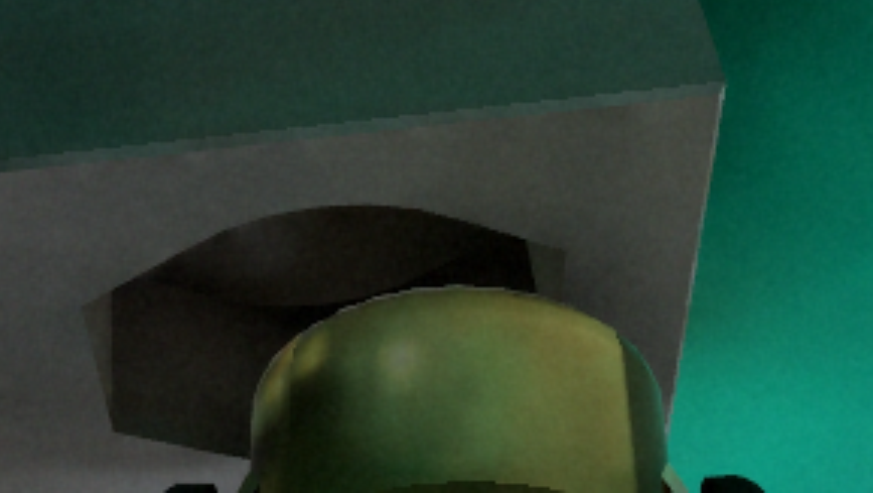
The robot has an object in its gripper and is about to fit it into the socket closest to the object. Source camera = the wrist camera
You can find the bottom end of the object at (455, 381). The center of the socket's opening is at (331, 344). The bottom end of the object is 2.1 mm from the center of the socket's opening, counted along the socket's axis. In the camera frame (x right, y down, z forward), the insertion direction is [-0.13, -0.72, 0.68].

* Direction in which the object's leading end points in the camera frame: [-0.01, -0.74, 0.67]
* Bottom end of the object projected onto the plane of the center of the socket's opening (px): (450, 355)
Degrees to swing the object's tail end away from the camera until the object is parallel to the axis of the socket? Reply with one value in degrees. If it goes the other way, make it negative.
-1.2
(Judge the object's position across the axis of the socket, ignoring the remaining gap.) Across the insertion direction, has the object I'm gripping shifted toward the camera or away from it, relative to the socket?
It has shifted away from the camera.
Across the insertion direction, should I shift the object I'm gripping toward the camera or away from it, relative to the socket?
I should shift it toward the camera.
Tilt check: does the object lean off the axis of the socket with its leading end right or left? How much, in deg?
6.9° right
